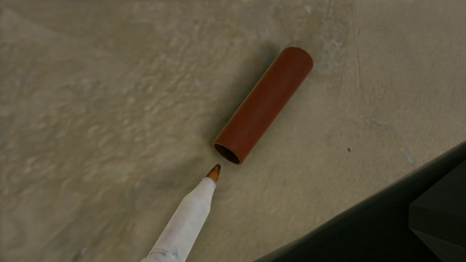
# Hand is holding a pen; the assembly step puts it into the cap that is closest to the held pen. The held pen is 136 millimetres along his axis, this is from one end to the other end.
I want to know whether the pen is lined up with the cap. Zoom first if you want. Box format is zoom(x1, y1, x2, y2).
zoom(140, 110, 270, 240)
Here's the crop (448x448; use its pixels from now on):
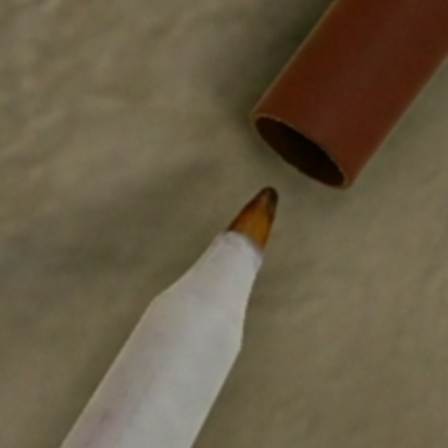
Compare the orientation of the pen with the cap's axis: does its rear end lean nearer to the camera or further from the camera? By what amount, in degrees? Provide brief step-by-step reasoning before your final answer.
If it were straight, the pen would be seen about 75° from end-on
It's seen about 51° from end-on
Its rear end leans 75 - 51 = 24° nearer to the camera, so its leading end points further from the camera
So: Nearer, 24°
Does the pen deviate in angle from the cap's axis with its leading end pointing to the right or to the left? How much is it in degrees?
Left, 6°
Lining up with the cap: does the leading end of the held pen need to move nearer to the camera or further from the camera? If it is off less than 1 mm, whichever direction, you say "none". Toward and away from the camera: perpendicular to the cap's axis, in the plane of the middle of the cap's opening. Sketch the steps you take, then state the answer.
Leading end at (272,190), cap at (299,151)
Gap along the axis ≈ 3.7 mm
Pushed straight in, it lands at (297,157)
Its miss has a component of 5.8 px further from the camera
Scale that way ≈ 3.3 px/mm
Offset = 5.8 / 3.3 = 1.8 mm
So: Nearer
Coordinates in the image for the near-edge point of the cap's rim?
(309,138)
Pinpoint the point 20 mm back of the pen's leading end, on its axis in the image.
(172,367)
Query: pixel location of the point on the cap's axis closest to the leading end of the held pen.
(274,185)
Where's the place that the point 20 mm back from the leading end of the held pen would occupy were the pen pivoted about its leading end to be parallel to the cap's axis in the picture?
(129,379)
